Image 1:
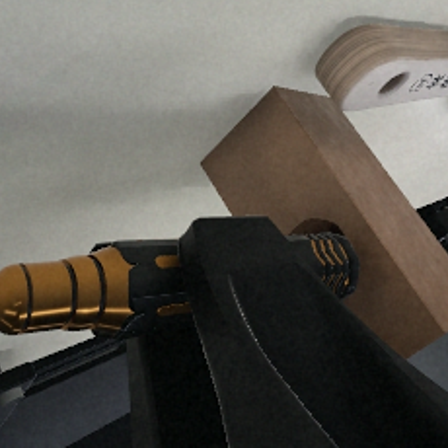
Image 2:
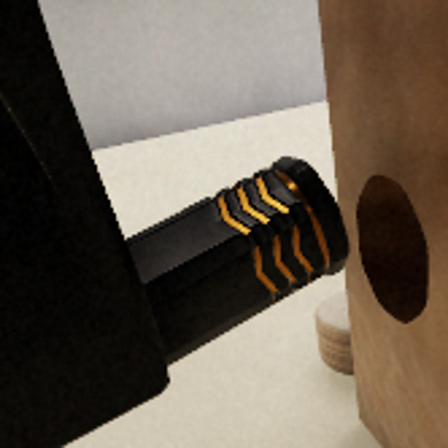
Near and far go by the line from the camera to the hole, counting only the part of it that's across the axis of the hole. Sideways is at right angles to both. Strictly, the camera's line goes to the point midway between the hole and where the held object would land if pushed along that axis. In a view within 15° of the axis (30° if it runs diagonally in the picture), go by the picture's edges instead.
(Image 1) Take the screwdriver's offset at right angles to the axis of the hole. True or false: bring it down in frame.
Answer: False
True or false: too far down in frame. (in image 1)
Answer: True
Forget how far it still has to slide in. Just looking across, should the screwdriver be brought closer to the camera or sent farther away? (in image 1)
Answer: farther away
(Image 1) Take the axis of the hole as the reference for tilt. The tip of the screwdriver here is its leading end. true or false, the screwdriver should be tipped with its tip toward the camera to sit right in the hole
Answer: false
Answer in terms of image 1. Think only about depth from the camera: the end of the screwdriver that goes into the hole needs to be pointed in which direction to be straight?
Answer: Away from the camera
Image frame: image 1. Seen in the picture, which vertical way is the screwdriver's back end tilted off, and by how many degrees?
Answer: Up, 9°
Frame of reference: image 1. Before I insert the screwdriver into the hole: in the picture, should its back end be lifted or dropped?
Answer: Dropped
